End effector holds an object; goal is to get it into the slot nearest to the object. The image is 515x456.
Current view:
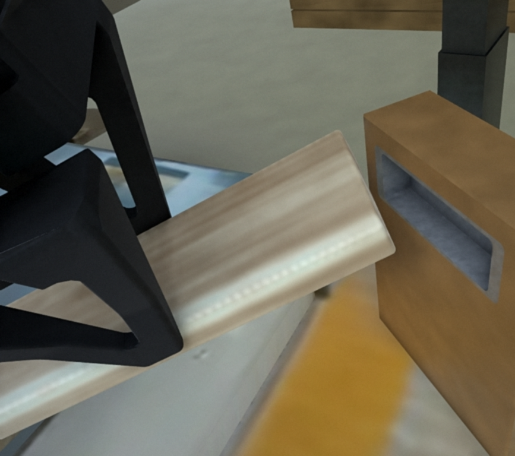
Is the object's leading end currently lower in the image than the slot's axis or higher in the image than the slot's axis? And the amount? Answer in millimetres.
15.9 mm higher
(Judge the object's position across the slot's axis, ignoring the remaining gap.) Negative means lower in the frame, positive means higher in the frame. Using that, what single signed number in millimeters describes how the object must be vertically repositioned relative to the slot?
-15.9 mm
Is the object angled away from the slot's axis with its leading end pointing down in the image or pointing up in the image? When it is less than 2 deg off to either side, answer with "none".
Up
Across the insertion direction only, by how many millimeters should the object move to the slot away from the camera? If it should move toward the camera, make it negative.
-12.2 mm
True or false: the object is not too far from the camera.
False
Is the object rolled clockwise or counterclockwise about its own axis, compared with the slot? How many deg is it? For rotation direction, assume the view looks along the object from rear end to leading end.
5 deg clockwise
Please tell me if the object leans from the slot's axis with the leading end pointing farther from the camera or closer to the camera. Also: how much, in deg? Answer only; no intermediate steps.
25 deg closer
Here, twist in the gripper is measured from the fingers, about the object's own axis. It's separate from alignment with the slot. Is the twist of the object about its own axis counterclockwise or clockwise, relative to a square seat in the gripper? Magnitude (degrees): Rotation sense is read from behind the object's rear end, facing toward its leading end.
1 deg counterclockwise
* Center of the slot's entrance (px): (429, 216)
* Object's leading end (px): (366, 185)
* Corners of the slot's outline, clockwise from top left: (381, 152), (493, 242), (487, 293), (384, 198)
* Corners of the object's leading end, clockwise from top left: (338, 126), (354, 154), (398, 253), (382, 225)
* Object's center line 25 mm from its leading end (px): (295, 221)
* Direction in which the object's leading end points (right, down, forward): [0.88, -0.44, -0.18]
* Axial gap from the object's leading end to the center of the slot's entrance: 9.6 mm
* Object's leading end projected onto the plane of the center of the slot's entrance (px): (392, 175)
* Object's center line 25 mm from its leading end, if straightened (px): (293, 214)
